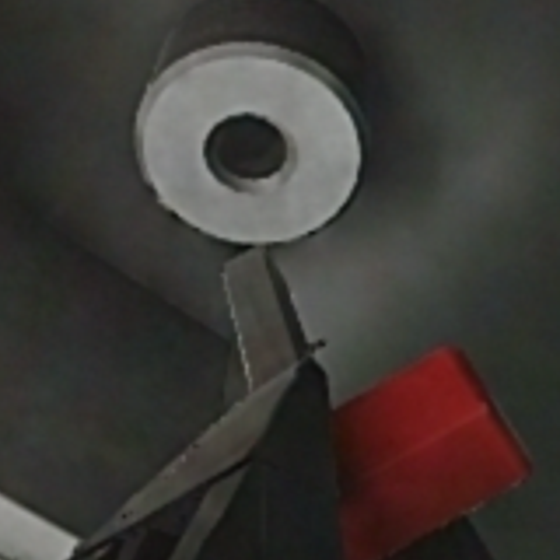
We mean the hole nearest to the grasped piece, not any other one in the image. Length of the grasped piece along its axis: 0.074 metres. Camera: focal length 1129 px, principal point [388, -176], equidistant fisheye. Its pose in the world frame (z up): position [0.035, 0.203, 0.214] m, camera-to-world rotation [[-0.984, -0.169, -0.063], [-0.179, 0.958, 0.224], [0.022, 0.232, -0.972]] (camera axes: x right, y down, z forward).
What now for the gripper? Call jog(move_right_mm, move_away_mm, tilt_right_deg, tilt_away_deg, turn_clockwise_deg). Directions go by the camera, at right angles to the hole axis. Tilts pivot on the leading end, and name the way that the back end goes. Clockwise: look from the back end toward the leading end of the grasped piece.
jog(-3.5, -7.2, -10, 13, 0)

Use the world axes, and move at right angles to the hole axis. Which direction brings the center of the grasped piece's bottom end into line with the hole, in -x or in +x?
+x

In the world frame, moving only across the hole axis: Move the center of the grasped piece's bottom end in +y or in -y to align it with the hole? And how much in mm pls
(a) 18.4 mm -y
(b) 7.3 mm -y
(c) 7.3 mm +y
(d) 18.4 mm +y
b

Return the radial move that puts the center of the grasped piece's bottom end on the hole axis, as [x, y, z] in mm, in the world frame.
[3.5, -7.3, 0.0]

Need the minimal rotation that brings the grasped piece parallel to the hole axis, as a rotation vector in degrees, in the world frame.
[-13, 10, 0]

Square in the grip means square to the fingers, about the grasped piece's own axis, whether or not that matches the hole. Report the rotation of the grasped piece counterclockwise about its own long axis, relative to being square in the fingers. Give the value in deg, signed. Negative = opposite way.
-14

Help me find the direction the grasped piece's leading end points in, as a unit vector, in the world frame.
[0.17, 0.22, -0.96]

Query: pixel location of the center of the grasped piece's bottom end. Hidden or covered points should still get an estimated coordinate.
[252, 270]

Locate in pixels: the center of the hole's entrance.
[250, 154]

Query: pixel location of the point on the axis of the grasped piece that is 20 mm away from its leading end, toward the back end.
[268, 325]

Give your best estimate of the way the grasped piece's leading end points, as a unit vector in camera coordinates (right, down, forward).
[-0.23, -0.05, 0.97]

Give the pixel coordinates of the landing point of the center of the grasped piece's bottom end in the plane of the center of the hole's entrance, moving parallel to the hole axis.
[264, 190]

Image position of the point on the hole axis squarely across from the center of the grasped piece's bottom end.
[236, 232]

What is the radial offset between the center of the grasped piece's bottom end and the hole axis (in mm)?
8.1
